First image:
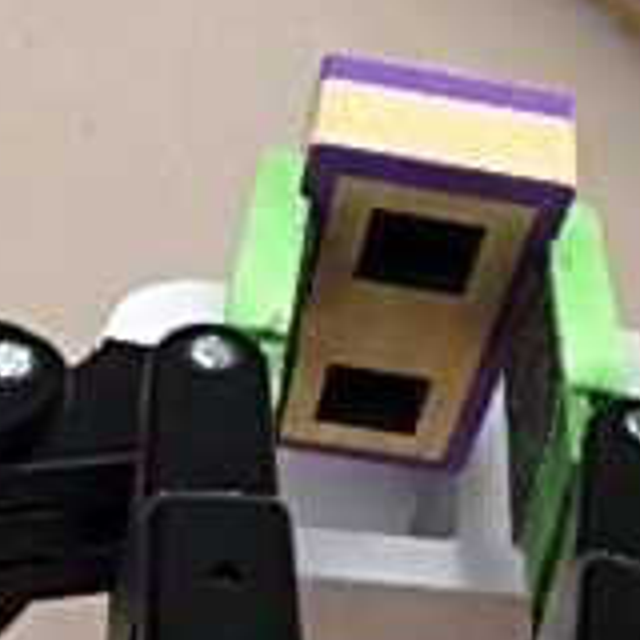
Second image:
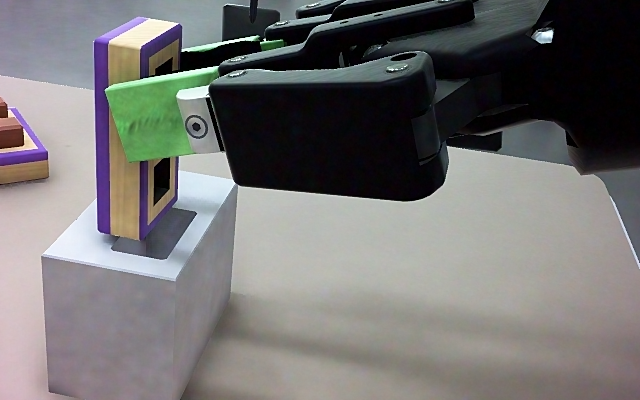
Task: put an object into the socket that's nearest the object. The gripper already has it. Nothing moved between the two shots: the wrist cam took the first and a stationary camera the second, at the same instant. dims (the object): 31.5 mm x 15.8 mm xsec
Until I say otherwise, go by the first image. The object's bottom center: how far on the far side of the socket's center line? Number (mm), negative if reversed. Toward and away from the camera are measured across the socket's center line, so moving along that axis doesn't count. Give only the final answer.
7.0
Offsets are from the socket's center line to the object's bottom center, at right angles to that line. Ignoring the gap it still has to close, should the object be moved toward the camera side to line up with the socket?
Yes
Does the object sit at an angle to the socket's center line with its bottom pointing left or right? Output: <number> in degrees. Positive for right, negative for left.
0
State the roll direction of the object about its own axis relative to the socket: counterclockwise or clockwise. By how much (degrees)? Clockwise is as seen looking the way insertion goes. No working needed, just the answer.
Clockwise, 3°
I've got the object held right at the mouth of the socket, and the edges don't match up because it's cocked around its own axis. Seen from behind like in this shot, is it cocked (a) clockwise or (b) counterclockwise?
a
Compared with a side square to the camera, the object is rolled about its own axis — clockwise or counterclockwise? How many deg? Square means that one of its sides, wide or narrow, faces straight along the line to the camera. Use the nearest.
Counterclockwise, 11°
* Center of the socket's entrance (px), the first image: (337, 464)
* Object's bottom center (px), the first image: (357, 411)
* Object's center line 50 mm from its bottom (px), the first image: (426, 189)
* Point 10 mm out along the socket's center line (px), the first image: (349, 426)
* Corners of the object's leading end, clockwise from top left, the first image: (256, 345), (466, 378), (463, 480), (240, 446)
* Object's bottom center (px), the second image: (139, 216)
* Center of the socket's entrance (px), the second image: (156, 230)
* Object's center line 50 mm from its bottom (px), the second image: (139, 73)
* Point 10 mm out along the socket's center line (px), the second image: (156, 203)
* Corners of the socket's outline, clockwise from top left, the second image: (147, 203), (198, 212), (165, 260), (109, 250)
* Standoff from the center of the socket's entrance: 2.7 mm
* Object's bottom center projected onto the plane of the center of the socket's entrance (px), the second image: (139, 223)
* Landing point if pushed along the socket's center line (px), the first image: (354, 421)
